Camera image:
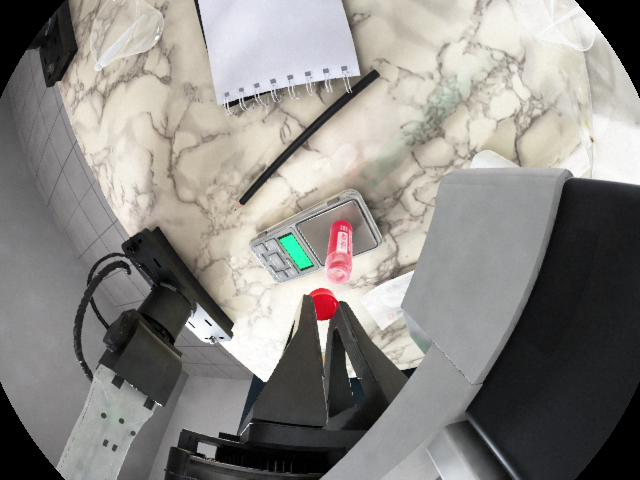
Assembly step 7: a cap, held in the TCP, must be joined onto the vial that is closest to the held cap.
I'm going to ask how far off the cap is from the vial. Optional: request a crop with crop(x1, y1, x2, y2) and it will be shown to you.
crop(260, 250, 360, 350)
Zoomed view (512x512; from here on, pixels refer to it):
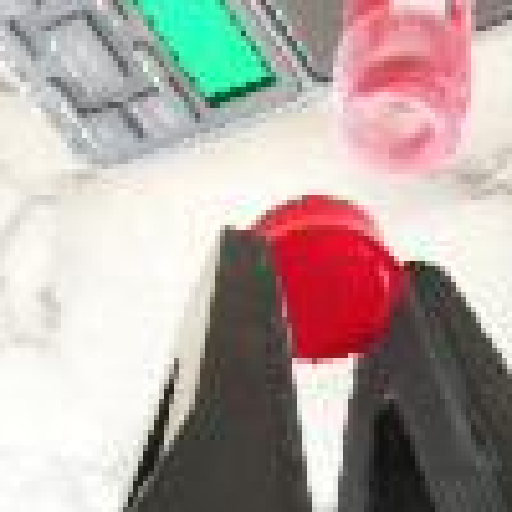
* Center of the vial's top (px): (399, 134)
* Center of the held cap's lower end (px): (313, 252)
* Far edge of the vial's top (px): (393, 178)
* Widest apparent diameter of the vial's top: 123 px
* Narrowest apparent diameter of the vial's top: 91 px
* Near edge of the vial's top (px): (406, 87)
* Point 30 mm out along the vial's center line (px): (385, 313)
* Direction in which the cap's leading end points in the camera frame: [-0.09, -0.34, 0.94]
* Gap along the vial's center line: 23.4 mm
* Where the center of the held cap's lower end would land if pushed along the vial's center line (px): (332, 118)

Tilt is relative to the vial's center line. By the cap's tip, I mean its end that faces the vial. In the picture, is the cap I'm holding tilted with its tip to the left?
Yes

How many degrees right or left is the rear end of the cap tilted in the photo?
10.5° right.

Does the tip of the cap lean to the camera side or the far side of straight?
It leans to the far side, by 13.8°.

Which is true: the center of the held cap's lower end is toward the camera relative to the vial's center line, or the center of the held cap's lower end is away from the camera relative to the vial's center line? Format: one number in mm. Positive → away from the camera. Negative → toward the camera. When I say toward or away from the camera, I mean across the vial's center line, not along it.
-1.5
